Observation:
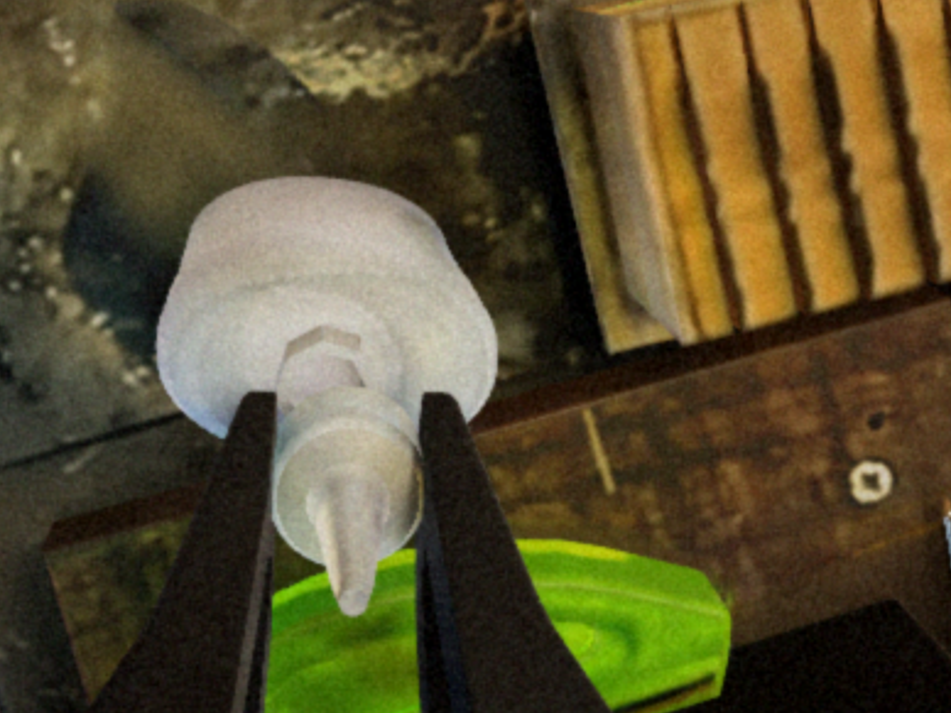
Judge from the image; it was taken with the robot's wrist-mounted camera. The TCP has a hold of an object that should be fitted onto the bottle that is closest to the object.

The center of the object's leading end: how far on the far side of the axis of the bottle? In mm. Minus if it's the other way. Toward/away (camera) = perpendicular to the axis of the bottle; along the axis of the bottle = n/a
3.0
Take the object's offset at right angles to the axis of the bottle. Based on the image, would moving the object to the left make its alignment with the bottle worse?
No
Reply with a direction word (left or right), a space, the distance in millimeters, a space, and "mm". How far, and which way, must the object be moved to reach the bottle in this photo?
left 1.7 mm
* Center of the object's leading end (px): x=346, y=459
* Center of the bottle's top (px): x=327, y=391
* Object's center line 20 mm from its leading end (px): x=350, y=530
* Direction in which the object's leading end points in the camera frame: [-0.09, -0.12, 0.99]
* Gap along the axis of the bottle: 15.1 mm
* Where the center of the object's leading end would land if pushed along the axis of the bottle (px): x=343, y=414
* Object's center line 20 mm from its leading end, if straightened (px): x=352, y=533
